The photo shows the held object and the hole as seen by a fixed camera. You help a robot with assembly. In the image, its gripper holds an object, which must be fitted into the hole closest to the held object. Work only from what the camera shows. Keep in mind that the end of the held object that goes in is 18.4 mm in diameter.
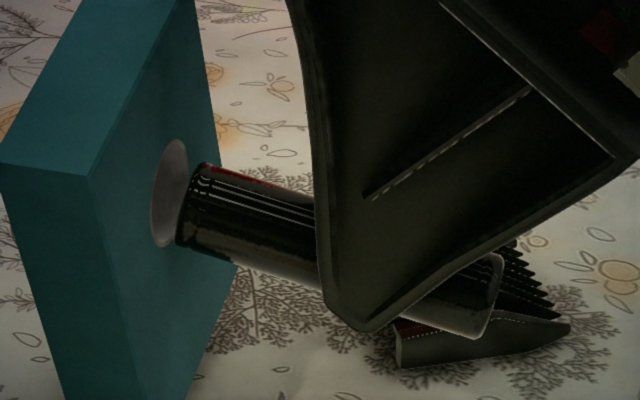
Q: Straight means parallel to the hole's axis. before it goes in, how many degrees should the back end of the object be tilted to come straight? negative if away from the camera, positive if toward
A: +13°
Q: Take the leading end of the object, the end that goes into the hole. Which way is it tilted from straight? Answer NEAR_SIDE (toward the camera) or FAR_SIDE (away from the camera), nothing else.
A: NEAR_SIDE
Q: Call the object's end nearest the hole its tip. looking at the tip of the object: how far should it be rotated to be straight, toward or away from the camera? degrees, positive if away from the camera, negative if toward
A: +13°
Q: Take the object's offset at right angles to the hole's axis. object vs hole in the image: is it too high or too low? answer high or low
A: low
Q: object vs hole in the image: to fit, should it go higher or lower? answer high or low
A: high
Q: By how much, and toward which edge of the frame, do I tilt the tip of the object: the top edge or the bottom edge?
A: 9° toward the bottom edge
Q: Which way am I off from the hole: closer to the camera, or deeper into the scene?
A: Deeper into the scene.
